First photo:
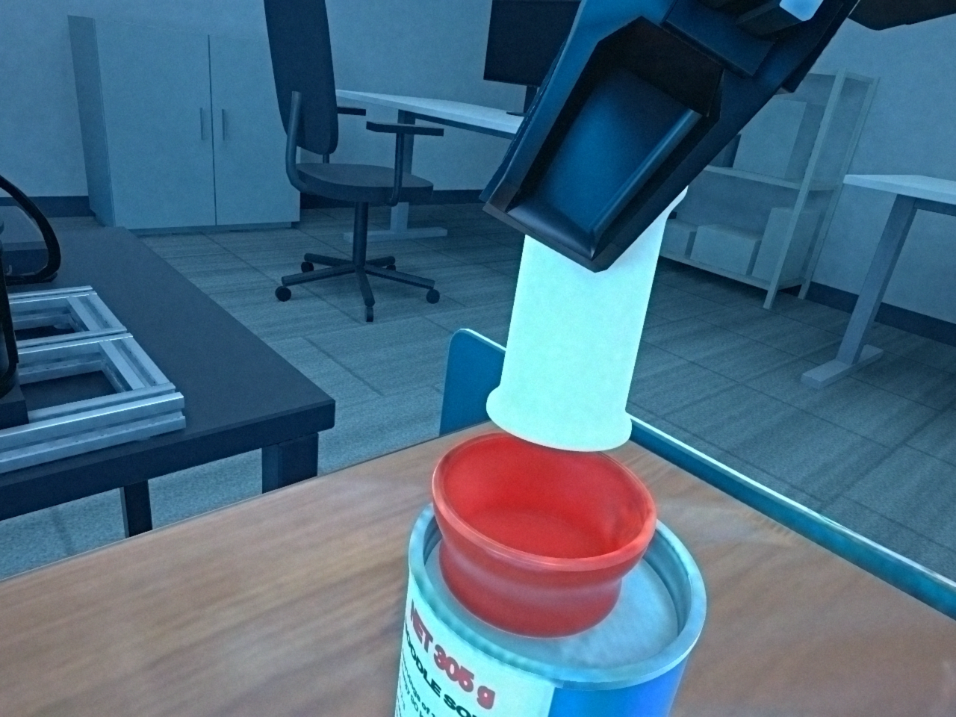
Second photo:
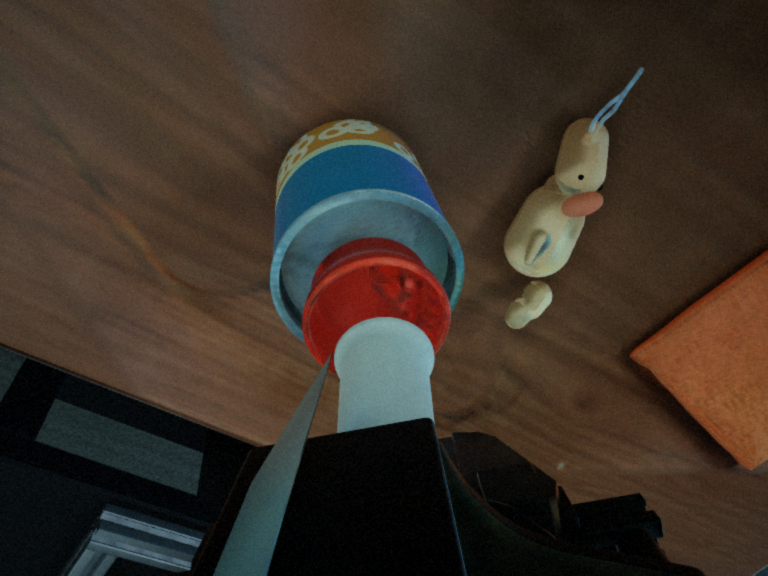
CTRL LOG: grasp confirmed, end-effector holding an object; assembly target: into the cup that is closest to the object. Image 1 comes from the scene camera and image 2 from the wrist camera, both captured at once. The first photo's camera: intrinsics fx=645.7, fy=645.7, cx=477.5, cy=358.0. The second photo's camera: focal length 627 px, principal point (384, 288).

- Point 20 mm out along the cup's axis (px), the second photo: (386, 364)
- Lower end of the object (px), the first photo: (557, 419)
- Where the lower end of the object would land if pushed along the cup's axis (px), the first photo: (544, 486)
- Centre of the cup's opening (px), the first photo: (544, 486)
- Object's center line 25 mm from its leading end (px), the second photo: (385, 416)
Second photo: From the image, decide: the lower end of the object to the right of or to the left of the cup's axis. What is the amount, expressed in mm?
Left, 0.1 mm
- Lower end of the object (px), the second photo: (384, 356)
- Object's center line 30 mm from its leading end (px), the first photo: (585, 273)
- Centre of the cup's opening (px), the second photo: (377, 325)
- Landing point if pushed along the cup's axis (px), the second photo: (377, 325)
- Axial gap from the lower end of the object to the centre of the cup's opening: 16.3 mm
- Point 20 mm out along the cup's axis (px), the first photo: (560, 403)
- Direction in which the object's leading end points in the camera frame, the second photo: [-0.02, -0.53, 0.85]
